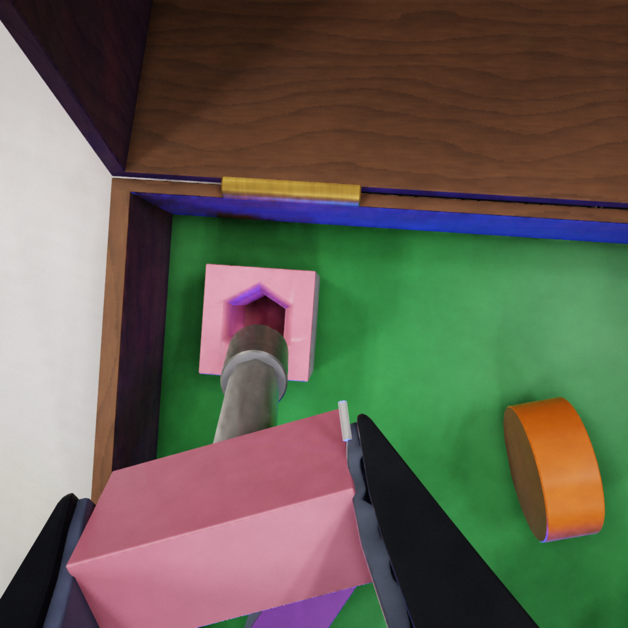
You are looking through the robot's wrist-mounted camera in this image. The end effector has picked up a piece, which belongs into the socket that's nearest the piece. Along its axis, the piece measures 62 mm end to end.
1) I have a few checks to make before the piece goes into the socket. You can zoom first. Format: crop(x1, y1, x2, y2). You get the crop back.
crop(90, 230, 370, 510)
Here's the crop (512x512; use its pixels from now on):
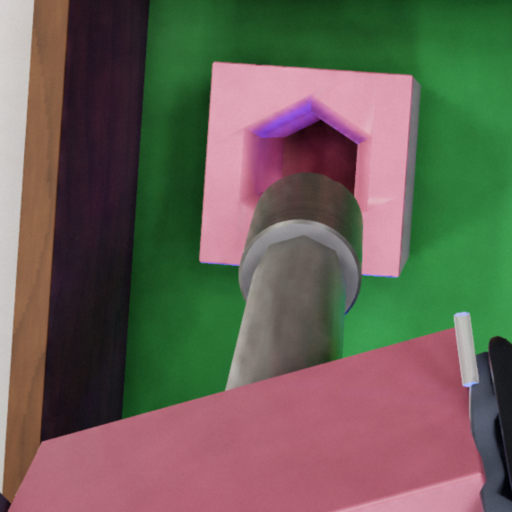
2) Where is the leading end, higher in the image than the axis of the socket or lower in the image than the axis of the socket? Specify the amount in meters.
lower, 0.005 m
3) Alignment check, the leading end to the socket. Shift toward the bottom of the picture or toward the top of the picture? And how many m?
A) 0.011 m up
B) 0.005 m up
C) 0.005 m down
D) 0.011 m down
B
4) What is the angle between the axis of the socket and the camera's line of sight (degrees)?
8°
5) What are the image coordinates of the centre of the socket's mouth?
(305, 169)
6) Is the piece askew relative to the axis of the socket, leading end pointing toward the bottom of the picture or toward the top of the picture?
up
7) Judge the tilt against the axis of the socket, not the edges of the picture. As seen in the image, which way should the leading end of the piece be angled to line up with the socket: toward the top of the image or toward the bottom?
bottom
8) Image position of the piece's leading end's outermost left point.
(252, 225)
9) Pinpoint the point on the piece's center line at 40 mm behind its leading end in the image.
(278, 423)
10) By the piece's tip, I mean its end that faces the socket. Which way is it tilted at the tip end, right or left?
left
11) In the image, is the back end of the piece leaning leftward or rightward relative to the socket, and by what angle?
Rightward, 4°
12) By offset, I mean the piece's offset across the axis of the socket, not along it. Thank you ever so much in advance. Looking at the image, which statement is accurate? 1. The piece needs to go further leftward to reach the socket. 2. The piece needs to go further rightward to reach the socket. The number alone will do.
1
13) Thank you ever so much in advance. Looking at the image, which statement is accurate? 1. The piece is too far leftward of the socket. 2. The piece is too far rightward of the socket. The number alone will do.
2
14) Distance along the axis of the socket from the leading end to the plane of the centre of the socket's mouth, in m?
Unclear when looking along the axis: about 0.017 to 0.033 m. A side view would settle it.
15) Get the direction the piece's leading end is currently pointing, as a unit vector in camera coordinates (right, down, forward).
[-0.03, -0.30, 0.95]
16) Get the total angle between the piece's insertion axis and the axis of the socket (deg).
18°
